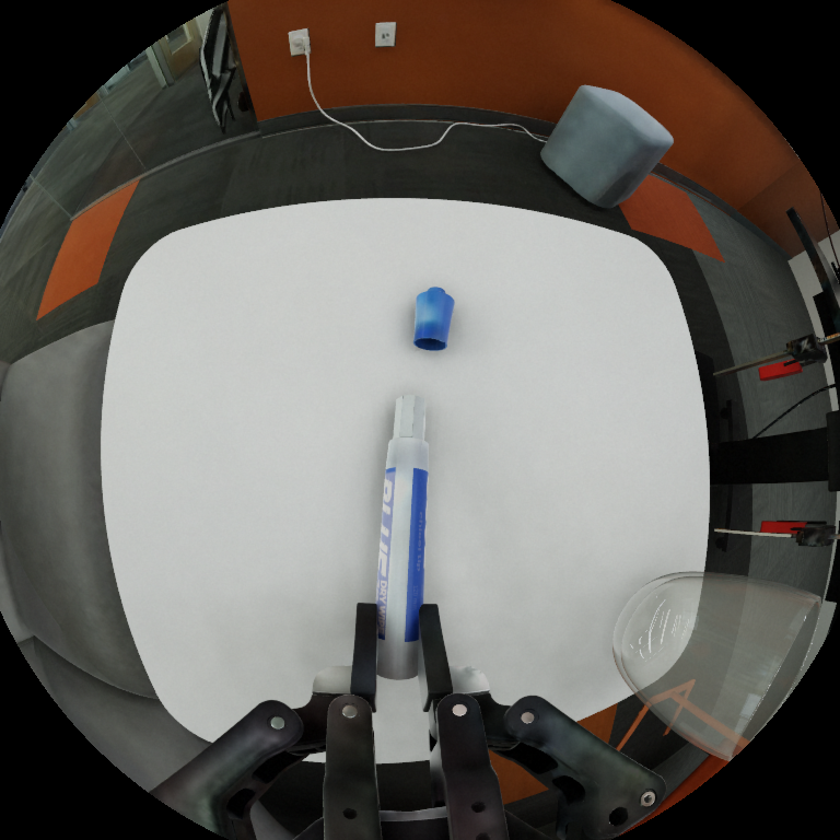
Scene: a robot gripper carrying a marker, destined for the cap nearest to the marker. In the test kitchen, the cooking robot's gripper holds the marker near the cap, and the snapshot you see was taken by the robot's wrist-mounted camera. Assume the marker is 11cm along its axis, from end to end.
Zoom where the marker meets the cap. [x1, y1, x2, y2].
[320, 300, 530, 510]
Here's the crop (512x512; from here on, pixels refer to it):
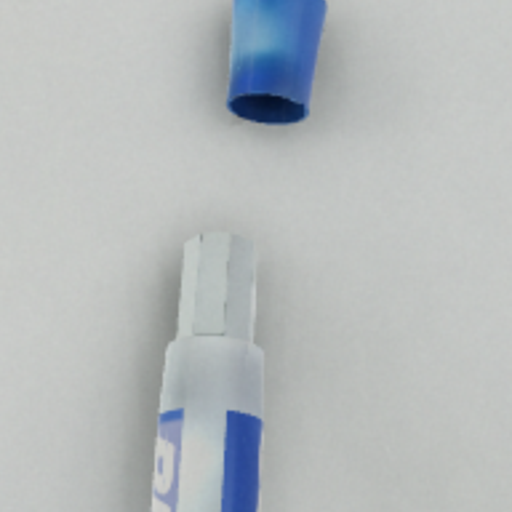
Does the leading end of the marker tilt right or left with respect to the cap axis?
Left
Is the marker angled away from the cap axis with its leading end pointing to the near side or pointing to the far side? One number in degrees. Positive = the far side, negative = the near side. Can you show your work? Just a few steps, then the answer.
If it were straight, the marker would be seen about 78° from end-on
It's seen about 64° from end-on
Its tail end leans 78 - 64 = 14° to the near side, so its leading end points to the far side
So: +14
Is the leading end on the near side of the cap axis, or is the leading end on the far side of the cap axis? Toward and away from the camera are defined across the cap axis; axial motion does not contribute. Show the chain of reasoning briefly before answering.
Leading end at (221, 248), cap at (267, 109)
Gap along the axis ≈ 28.4 mm
Pushed straight in, it lands at (241, 99)
Its miss has a component of 6.8 px to the near side
Scale that way ≈ 2.05 px/mm
Offset = 6.8 / 2.05 = 3.3 mm
So: Near side
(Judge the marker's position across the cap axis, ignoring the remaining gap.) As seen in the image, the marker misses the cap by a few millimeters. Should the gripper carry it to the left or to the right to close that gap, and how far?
To the right, 5.1 mm
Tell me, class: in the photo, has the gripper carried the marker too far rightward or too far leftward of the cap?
It has carried it too far leftward.
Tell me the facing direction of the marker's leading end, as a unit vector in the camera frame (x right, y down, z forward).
[0.05, -0.92, 0.38]
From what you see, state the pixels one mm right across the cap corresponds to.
5.3
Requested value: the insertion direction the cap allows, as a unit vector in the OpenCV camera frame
[0.12, -0.98, 0.15]
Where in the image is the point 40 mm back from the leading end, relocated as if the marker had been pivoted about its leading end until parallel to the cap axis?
(193, 478)
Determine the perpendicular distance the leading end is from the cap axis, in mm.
6.1 mm
